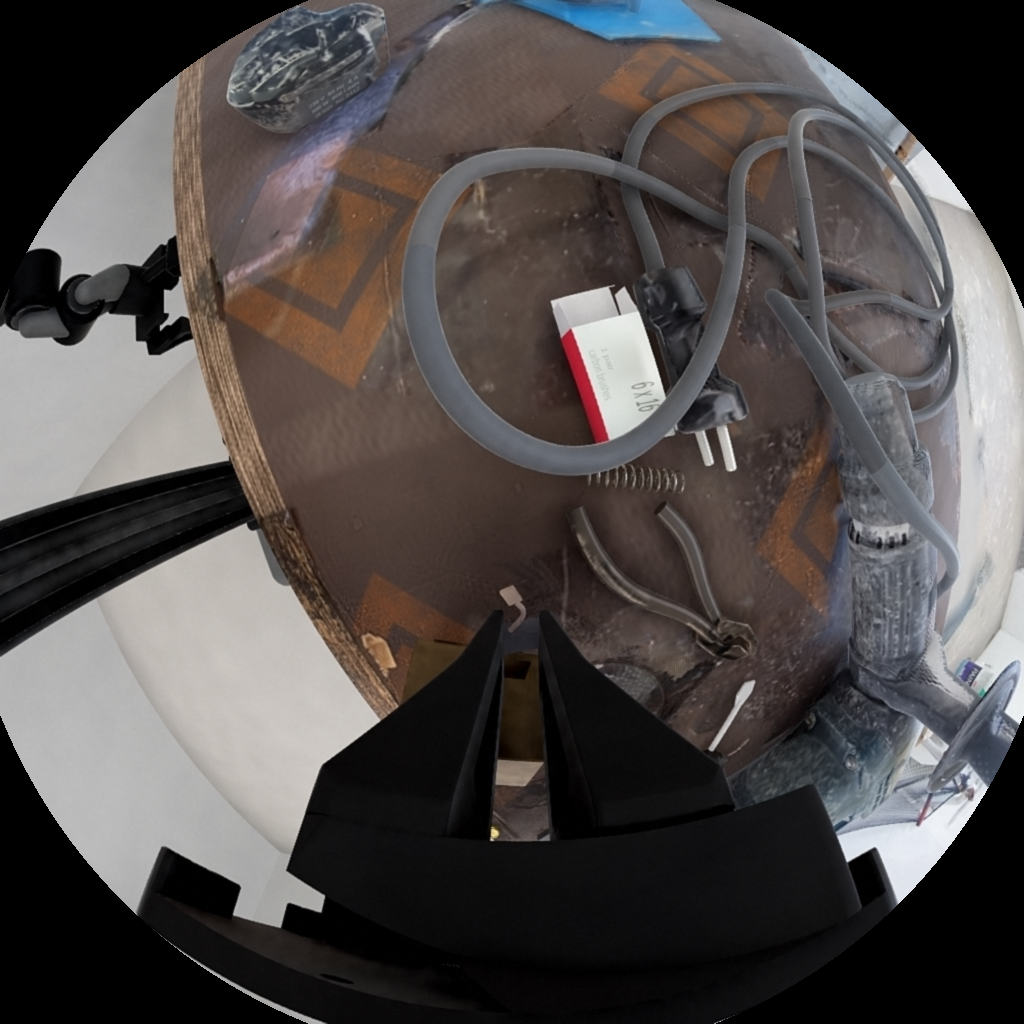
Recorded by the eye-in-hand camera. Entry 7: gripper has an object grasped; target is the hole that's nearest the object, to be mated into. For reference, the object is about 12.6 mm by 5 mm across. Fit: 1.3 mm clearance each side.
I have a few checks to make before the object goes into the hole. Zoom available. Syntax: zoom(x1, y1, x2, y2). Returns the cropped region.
zoom(430, 560, 570, 700)
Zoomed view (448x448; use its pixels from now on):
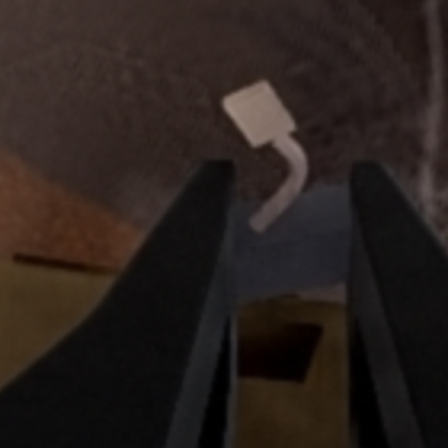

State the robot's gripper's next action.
Swing the object's back end 9 degrees right and 5 degrees away from the camera, pivoting on its leading end. Twist it 14 degrees clockwise, as seen from its back end. Shift the object 1.8 mm left. Then guide it straight in.

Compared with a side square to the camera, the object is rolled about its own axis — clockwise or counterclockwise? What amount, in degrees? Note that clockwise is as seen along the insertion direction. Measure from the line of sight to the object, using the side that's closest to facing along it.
Counterclockwise, 10 degrees

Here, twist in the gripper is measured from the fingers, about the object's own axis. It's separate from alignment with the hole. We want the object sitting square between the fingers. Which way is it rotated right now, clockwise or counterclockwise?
Right now it's rotated counterclockwise, by 12°.

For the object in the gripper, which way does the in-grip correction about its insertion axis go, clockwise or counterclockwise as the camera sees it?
clockwise
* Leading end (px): (291, 272)
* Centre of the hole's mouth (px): (253, 347)
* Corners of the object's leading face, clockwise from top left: (224, 263), (347, 240), (359, 281), (233, 306)
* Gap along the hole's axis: 15.2 mm
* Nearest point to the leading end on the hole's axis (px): (273, 270)
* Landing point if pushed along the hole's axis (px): (269, 349)
